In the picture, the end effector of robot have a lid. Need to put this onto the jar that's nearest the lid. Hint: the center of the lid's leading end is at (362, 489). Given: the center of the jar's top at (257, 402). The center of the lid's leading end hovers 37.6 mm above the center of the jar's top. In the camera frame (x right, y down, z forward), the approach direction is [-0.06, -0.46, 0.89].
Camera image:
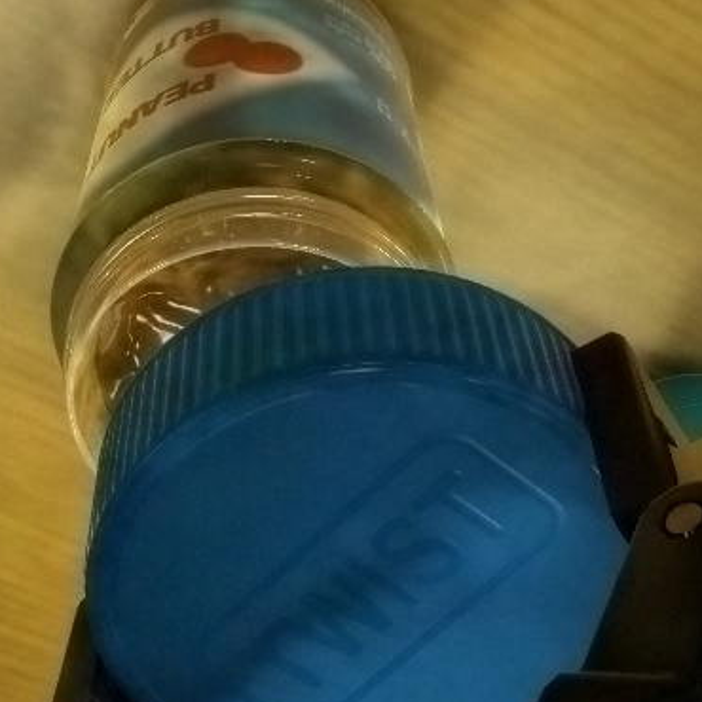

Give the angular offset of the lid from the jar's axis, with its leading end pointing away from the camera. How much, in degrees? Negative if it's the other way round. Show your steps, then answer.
Leading end at (362, 489)
10 mm back along its center line: (368, 542)
If it were straight, that would be at (367, 543)
The difference has a component of 1.0 px towards the camera
At about 5.72 px/mm, that's 1.0 / 5.72 = 0.2 mm
Its back end leans asin(0.2 / 10) = 1° that way, so its leading end points away from the camera
Answer: +1
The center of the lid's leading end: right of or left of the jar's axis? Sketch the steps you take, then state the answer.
Leading end at (362, 489), jar at (257, 402)
Gap along the axis ≈ 37.6 mm
Pushed straight on, it lands at (347, 328)
Its miss has a component of 92.7 px right
Scale that way ≈ 6.06 px/mm
Offset = 92.7 / 6.06 = 15.3 mm
Answer: right
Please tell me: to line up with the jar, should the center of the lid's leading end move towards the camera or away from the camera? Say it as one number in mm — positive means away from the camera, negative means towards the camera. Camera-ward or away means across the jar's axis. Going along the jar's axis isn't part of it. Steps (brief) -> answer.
Leading end at (362, 489), jar at (257, 402)
Gap along the axis ≈ 37.6 mm
Pushed straight on, it lands at (347, 328)
Its miss has a component of 69.1 px towards the camera
Scale that way ≈ 4.9 px/mm
Offset = 69.1 / 4.9 = 14.1 mm
Answer: +14.1
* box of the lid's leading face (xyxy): [97, 264, 621, 678]
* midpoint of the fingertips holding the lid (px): (378, 486)
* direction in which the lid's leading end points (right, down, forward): [-0.06, -0.44, 0.90]
